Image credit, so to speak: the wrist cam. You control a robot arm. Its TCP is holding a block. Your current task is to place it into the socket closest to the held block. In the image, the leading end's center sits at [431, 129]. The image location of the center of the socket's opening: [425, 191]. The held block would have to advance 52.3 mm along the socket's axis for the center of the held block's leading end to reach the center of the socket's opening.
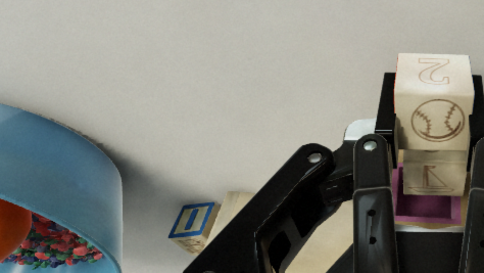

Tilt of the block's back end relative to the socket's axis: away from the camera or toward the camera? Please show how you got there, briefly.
If it were straight, the block would be seen about 42° from end-on
It's seen about 51° from end-on
Its back end leans 51 - 42 = 9° away from the camera, so its leading end points toward the camera
=> away
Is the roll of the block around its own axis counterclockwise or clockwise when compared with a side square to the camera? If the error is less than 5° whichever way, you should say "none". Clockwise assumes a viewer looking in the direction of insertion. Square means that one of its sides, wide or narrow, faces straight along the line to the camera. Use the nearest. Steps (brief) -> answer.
Across its leading end, its midline runs from [397, 128] to [465, 130]
Square to the camera, that would run from [397, 127] to [465, 130]
So it's rolled about 2° counterclockwise
=> none
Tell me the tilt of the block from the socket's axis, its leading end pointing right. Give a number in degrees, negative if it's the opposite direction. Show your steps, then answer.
Leading end at [431, 129]
20 mm back along its center line: [433, 91]
If it were straight, that would be at [434, 96]
The difference has a component of 2.2 px left
At about 2.44 px/mm, that's 2.2 / 2.44 = 0.9 mm
Its back end leans asin(0.9 / 20) = 3° that way, so its leading end points right
=> 3
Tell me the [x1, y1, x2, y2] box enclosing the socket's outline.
[394, 166, 455, 218]
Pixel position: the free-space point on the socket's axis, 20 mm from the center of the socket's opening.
[428, 169]
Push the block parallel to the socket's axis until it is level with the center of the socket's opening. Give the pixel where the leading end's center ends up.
[424, 195]
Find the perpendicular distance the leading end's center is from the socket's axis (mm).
2.5
